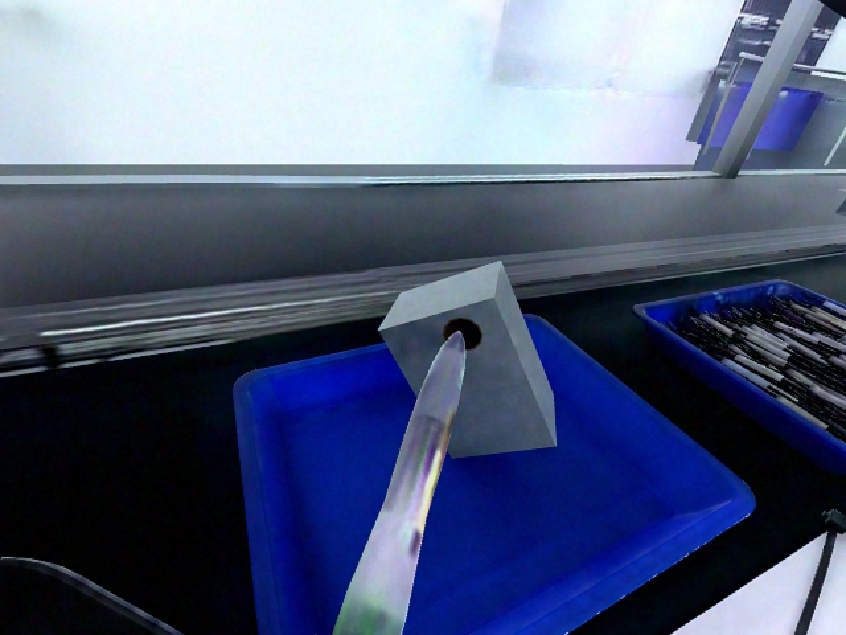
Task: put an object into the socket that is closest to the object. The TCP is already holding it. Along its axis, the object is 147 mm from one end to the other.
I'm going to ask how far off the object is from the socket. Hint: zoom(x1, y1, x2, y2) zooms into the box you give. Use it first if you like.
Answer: zoom(390, 270, 540, 420)
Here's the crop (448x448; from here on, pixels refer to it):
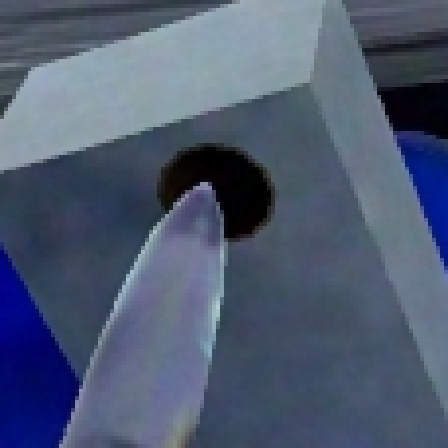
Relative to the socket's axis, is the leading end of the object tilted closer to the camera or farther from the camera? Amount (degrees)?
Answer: farther, 1.2°
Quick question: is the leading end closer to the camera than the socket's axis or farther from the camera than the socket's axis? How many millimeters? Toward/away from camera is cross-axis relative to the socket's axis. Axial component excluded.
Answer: closer, 2.6 mm
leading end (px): (205, 188)
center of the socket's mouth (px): (216, 194)
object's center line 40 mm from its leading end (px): (153, 362)
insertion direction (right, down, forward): [0.24, -0.51, 0.83]
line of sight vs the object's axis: 33.4°
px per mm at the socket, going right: 6.5
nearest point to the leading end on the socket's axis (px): (213, 205)
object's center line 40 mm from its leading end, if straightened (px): (153, 367)
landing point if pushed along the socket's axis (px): (208, 177)
